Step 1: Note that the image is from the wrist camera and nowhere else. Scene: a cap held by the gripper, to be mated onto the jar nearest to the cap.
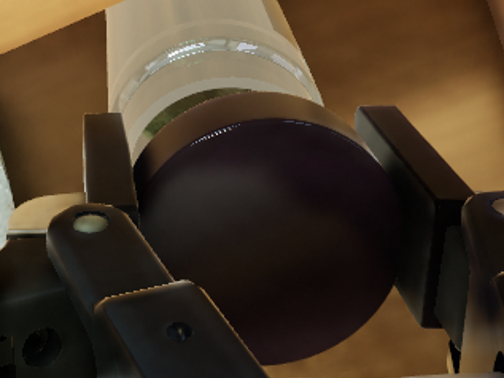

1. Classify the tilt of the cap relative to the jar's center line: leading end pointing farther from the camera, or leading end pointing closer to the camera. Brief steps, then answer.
Leading end at x=251, y=211
10 mm back along its center line: x=264, y=242
If it were straight, that would be at x=260, y=249
The difference has a component of 5.8 px closer to the camera
At about 5.09 px/mm, that's 5.8 / 5.09 = 1.1 mm
Its rear end leans asin(1.1 / 10) = 6° that way, so its leading end points farther from the camera
=> Farther
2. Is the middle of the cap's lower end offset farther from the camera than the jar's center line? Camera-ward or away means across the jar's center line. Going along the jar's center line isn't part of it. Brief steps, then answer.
Leading end at x=251, y=211, jar at x=224, y=171
Gap along the axis ≈ 10.6 mm
Pushed straight on, it lands at x=242, y=176
Its miss has a component of 7.6 px farther from the camera
Scale that way ≈ 4.67 px/mm
Offset = 7.6 / 4.67 = 1.6 mm
=> Yes
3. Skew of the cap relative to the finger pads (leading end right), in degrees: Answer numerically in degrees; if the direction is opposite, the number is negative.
0
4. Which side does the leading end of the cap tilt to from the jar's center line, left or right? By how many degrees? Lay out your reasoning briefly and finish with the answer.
Leading end at x=251, y=211
10 mm back along its center line: x=264, y=242
If it were straight, that would be at x=260, y=249
The difference has a component of 4.7 px right
At about 6.36 px/mm, that's 4.7 / 6.36 = 0.7 mm
Its rear end leans asin(0.7 / 10) = 4° that way, so its leading end points left
=> Left, 4°
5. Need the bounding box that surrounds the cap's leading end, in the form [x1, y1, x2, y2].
[121, 90, 381, 323]
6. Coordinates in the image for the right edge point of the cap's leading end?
x=380, y=182
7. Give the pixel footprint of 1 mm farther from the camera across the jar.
4.7
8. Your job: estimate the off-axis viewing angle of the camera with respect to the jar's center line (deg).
34°
